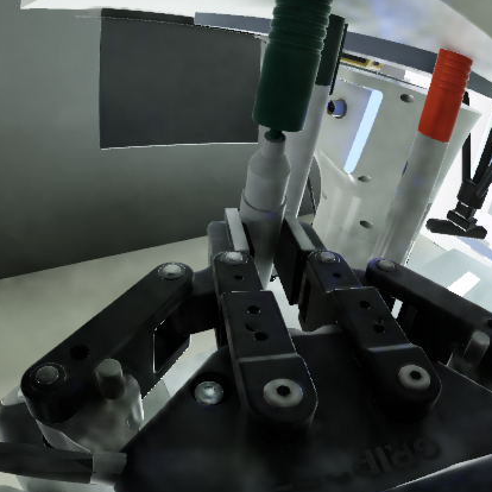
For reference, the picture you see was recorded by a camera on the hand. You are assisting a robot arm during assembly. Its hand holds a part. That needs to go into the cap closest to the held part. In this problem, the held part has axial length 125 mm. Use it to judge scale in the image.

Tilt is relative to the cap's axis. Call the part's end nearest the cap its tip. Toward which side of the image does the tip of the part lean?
Left

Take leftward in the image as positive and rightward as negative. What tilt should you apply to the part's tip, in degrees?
-2°

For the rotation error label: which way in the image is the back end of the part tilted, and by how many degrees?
Right, 2°

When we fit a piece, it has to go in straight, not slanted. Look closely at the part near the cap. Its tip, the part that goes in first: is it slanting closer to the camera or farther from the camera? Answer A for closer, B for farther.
A
